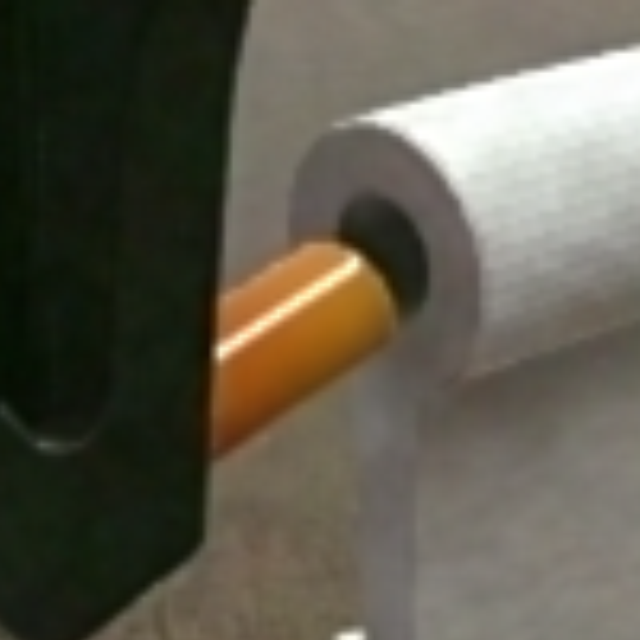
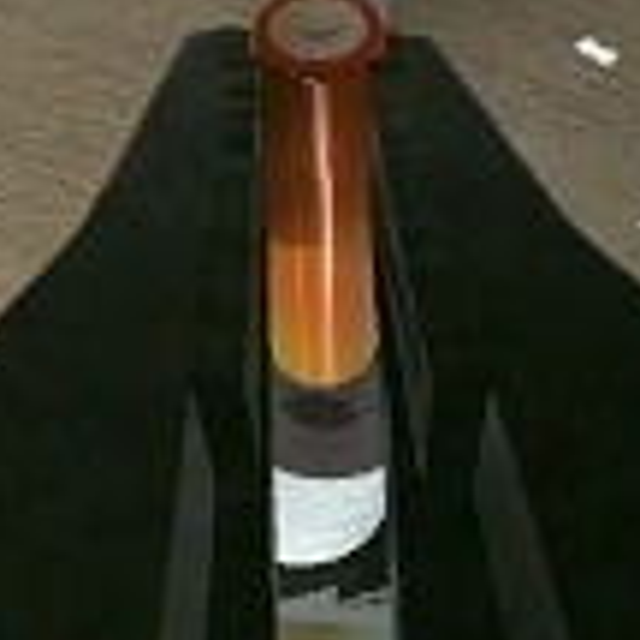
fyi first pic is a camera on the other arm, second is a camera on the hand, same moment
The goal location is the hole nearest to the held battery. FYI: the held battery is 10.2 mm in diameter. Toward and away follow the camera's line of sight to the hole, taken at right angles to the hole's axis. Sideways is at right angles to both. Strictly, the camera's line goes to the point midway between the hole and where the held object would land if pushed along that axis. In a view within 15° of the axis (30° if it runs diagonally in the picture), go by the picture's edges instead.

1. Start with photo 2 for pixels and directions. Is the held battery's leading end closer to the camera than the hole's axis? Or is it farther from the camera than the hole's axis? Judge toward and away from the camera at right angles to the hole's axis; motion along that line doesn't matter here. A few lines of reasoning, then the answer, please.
Photo 2: leading end at (322, 347), hole at (325, 376)
Photo 1: leading end at (350, 295), hole at (381, 259)
Let g be the gap along the axis, d the offset away from photo 2's camera, and s the offset to the right in photo 2
s ≈ -0.8 mm
In photo 2 it looks 2.9 mm out along the axis: 0.37 g + 0.93 d + 0.01 s = 2.9
In photo 1 it looks 3.0 mm out along the axis: 0.81 g + 0.32 d + 0.49 s = 3.0
Solving: g = 3.5 mm, d = 1.7 mm
Final answer: farther

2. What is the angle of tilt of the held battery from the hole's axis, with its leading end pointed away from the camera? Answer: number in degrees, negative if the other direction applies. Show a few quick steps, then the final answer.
If it were straight, the held battery would be seen about 23° from end-on
It's seen about 33° from end-on
Its back end leans 33 - 23 = 10° farther from the camera, so its leading end points closer to the camera
Final answer: -10

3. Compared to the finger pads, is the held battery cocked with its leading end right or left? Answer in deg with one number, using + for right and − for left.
0

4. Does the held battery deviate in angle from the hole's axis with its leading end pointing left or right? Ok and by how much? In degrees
right, 6°
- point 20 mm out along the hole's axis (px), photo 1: (157, 339)
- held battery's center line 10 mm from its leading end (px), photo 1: (251, 358)
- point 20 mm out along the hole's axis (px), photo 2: (342, 295)
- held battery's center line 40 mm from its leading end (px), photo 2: (318, 59)
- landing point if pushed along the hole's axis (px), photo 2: (320, 359)
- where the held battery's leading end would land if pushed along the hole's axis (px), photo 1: (387, 282)

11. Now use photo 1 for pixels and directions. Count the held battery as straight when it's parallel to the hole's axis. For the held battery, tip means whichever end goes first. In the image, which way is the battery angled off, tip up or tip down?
Tip up

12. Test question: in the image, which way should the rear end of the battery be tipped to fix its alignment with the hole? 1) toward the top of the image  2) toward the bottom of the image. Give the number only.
1
